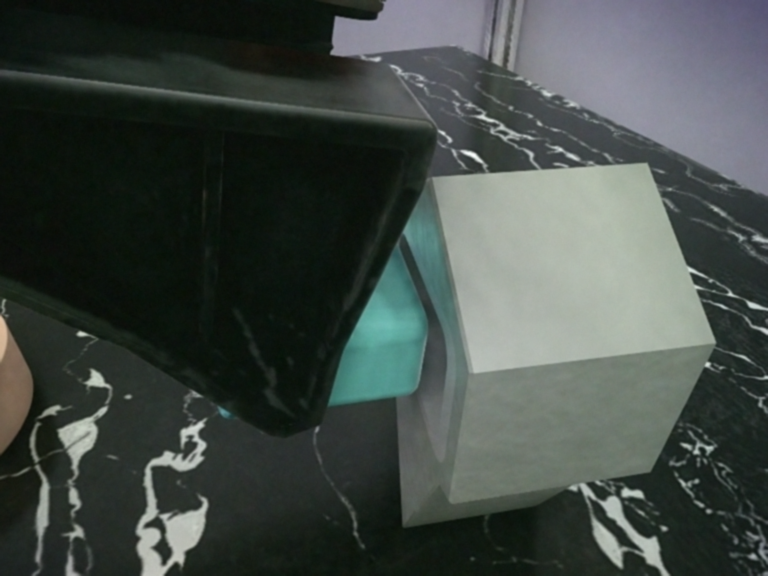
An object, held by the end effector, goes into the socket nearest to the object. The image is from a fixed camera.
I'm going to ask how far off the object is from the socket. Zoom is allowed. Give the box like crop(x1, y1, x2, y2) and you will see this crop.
crop(260, 70, 690, 500)
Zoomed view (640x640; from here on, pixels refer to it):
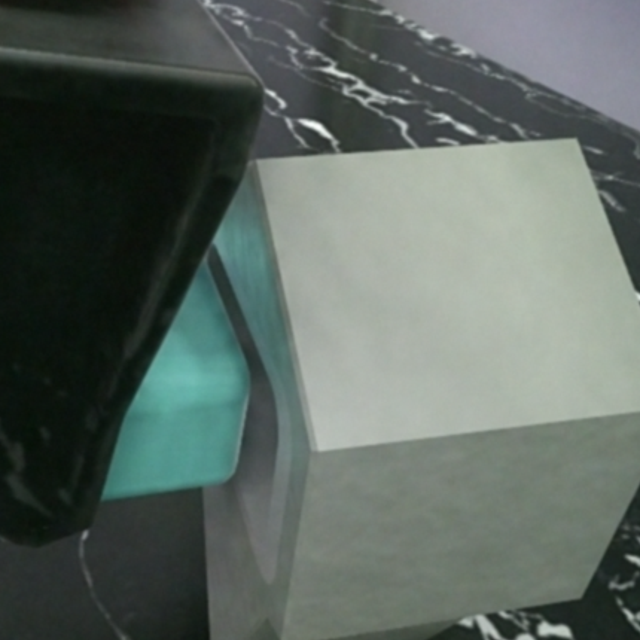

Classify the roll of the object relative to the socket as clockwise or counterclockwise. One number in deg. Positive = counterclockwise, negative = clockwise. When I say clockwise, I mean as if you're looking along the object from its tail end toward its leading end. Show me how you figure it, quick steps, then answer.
Across its leading end, its midline runs from (209, 403) to (223, 291)
Matched to the socket, that would run from (209, 405) to (223, 289)
So it's rolled about 2° clockwise
=> -2

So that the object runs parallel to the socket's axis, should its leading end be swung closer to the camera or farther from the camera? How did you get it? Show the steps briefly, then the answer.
If it were straight, the object would be seen about 79° from end-on
It's seen about 76° from end-on
Its tail end leans 79 - 76 = 3° closer to the camera, so its leading end points farther from the camera
=> Closer

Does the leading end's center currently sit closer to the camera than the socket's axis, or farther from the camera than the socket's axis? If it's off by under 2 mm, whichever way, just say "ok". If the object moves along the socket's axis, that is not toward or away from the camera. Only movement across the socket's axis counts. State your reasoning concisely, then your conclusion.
Leading end at (216, 350), socket at (234, 385)
Gap along the axis ≈ 1.5 mm
Pushed straight in, it lands at (225, 349)
Its miss has a component of 5.5 px farther from the camera
Scale that way ≈ 1.27 px/mm
Offset = 5.5 / 1.27 = 4.3 mm
=> Farther

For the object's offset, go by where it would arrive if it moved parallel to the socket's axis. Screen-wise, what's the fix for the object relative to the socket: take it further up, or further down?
Take it further down on the screen.

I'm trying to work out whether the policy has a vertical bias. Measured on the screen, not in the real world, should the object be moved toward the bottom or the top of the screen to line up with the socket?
Bottom

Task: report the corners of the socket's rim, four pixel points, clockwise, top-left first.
(208, 228), (282, 410), (263, 562), (202, 368)

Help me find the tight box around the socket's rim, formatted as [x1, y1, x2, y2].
[202, 228, 282, 562]

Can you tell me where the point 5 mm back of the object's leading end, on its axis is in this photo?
(186, 352)

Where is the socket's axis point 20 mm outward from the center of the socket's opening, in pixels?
(110, 398)

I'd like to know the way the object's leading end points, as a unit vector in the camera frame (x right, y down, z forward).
[0.97, -0.08, 0.21]

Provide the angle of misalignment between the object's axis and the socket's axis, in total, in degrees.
3°
